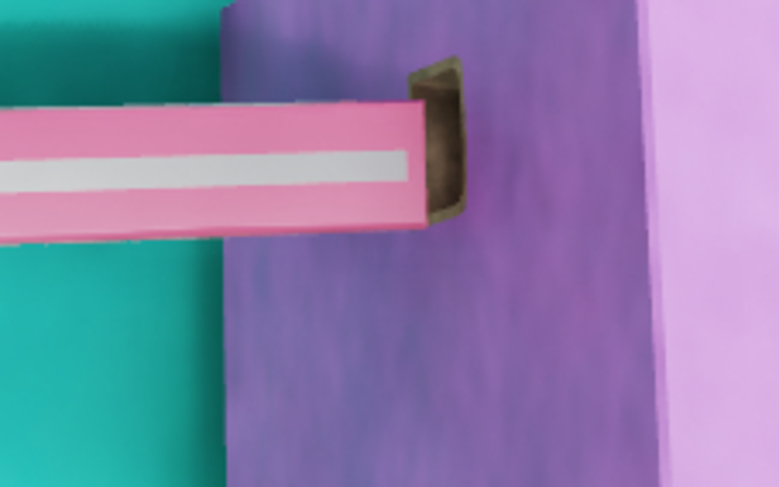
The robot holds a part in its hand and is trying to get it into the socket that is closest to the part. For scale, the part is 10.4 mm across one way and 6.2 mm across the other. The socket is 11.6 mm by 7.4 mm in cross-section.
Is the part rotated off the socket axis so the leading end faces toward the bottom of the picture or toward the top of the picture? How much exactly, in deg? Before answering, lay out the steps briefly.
Leading end at [415, 164]
30 mm back along its center line: [53, 175]
If it were straight, that would be at [79, 127]
The difference has a component of 52.1 px toward the bottom of the picture
At about 13.14 px/mm, that's 52.1 / 13.14 = 4.0 mm
Its tail end leans asin(4.0 / 30) = 8° that way, so its leading end points toward the top of the picture
Answer: Up, 8 degrees

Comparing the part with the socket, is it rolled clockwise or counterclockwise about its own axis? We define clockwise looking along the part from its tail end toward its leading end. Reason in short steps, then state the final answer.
Across its leading end, its midline runs from [413, 100] to [417, 229]
Matched to the socket, that would run from [408, 102] to [421, 228]
So it's rolled about 11° clockwise
Answer: Clockwise

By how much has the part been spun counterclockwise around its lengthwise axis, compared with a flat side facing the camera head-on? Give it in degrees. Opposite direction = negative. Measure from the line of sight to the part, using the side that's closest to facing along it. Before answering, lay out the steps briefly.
Across its leading end, its midline runs from [413, 100] to [417, 229]
Square to the camera, that would run from [413, 100] to [417, 229]
So it's rolled about 0°
Answer: 0

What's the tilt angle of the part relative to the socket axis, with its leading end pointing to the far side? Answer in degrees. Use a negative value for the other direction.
-10

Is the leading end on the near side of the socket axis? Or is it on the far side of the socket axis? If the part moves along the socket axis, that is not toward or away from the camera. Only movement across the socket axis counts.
Near side

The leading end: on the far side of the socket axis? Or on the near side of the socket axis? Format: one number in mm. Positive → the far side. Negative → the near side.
-4.8

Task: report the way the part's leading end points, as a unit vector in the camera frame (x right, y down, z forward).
[0.93, -0.03, 0.36]

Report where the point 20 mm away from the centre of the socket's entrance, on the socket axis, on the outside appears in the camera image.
[226, 117]

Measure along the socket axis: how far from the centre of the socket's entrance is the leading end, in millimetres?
4.9 mm

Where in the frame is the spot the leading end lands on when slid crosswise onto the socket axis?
[387, 136]

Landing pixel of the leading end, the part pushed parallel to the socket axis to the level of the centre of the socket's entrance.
[465, 170]
